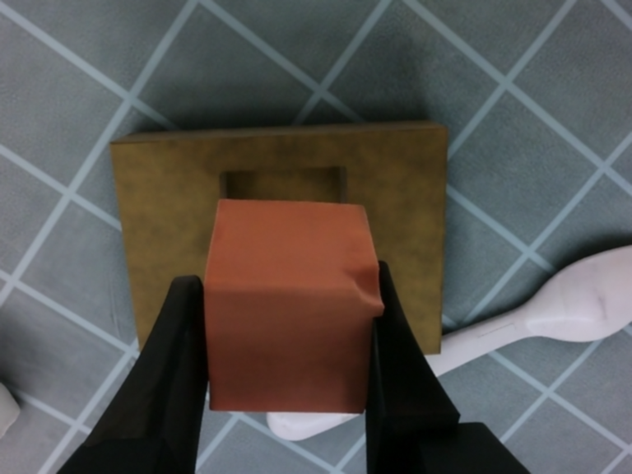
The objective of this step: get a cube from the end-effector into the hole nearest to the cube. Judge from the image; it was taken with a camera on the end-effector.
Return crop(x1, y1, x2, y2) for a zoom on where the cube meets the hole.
crop(120, 90, 470, 440)
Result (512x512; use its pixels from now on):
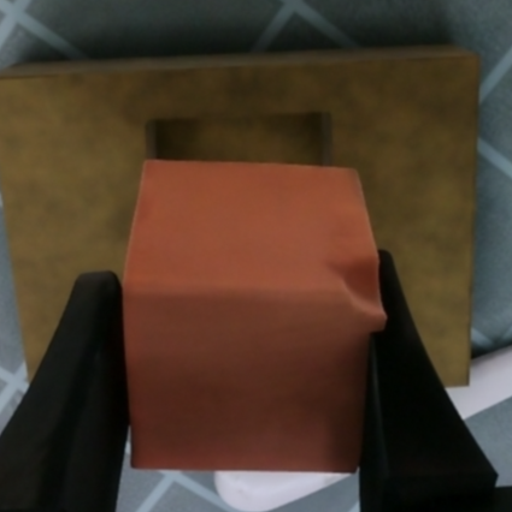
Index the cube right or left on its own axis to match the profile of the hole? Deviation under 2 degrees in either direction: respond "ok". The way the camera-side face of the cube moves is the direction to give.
left
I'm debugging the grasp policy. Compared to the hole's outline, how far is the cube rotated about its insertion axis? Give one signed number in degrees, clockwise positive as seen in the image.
6.3°
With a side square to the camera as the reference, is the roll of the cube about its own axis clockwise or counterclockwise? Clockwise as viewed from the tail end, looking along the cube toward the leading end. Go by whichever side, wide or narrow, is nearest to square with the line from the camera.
clockwise
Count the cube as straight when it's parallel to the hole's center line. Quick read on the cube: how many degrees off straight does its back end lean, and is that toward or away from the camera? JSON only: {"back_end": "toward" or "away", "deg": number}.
{"back_end": "away", "deg": 15.3}
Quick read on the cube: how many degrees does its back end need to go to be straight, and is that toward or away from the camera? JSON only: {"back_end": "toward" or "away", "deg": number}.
{"back_end": "toward", "deg": 15.3}
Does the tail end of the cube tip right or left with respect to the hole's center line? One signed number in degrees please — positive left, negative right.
0.8
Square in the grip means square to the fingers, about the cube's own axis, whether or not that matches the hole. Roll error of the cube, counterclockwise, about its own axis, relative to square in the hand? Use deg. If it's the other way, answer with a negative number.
-6.2
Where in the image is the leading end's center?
(243, 248)
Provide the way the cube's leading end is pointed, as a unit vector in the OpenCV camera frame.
[-0.05, -0.54, 0.84]
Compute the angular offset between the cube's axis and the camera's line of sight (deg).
34.8
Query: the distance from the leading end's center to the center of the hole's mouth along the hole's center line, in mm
26.6
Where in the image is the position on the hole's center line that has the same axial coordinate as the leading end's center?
(242, 247)
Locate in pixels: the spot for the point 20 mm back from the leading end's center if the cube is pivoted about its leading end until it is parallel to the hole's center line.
(244, 291)
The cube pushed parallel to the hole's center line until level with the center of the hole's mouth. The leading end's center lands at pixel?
(241, 205)
